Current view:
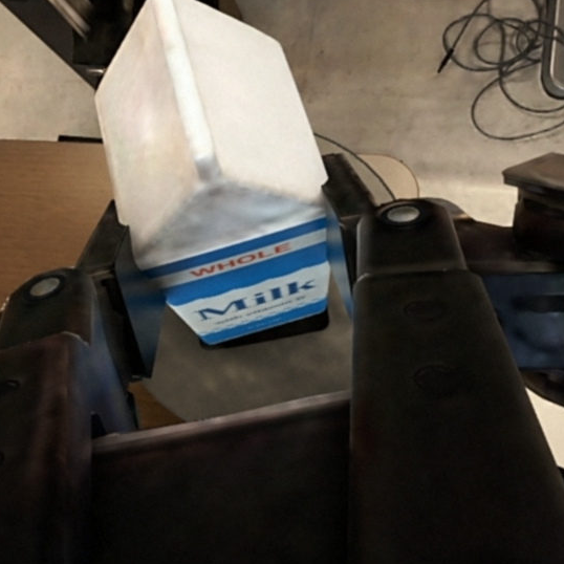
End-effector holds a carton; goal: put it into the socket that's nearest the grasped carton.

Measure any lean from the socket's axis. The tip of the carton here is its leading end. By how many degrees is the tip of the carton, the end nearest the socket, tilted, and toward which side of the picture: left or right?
5.5° to the left

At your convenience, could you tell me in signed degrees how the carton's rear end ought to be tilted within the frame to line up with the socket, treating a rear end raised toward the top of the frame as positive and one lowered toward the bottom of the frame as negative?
-9.7°

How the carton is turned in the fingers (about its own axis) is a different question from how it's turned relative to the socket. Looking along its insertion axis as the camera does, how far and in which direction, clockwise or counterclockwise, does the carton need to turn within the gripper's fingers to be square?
It needs to turn 5.4° clockwise in the fingers.

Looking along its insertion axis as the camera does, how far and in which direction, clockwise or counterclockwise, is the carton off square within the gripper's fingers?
It's 5.4° counterclockwise off square in the fingers.

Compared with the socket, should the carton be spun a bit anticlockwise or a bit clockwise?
clockwise
